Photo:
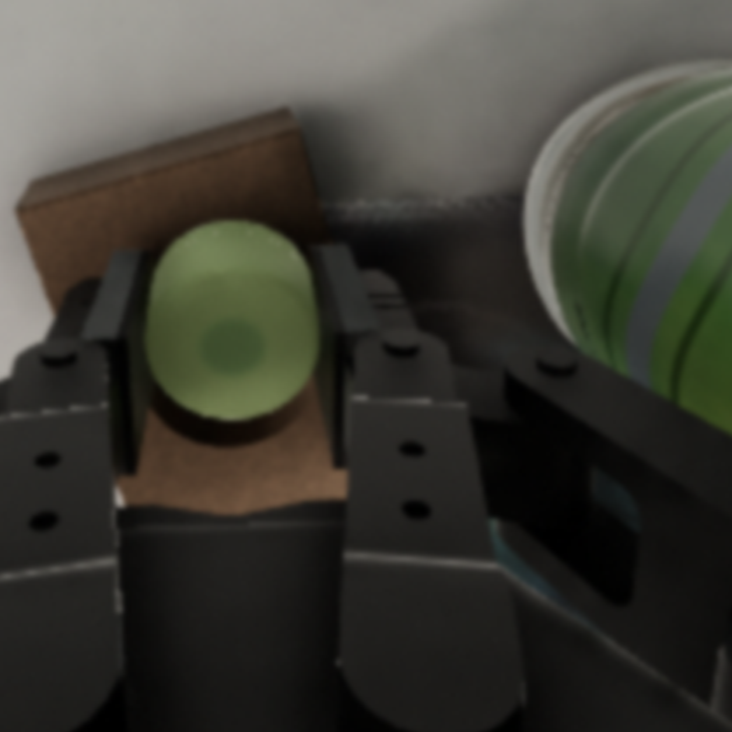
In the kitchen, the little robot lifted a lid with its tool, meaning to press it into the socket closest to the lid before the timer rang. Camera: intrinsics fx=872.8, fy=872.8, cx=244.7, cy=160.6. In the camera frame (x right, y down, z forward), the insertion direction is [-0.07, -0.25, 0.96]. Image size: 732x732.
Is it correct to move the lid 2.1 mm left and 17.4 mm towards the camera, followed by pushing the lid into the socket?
Not yet. That move goes the wrong way. Tilt the lid's back end 4° right and 4° towards the camera, pivoting on its leading end. Shift the lid 2.1 mm left and 17.4 mm away from the camera. Then slide it straight in.
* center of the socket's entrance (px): (230,368)
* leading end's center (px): (232,295)
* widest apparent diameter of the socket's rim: 180 px
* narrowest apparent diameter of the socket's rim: 161 px
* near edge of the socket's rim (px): (219,285)
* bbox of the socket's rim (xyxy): [140, 285, 319, 447]
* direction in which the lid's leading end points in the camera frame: [-0.02, -0.32, 0.95]
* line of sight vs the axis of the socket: 28°
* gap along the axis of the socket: 5.6 mm
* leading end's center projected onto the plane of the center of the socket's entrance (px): (230,283)
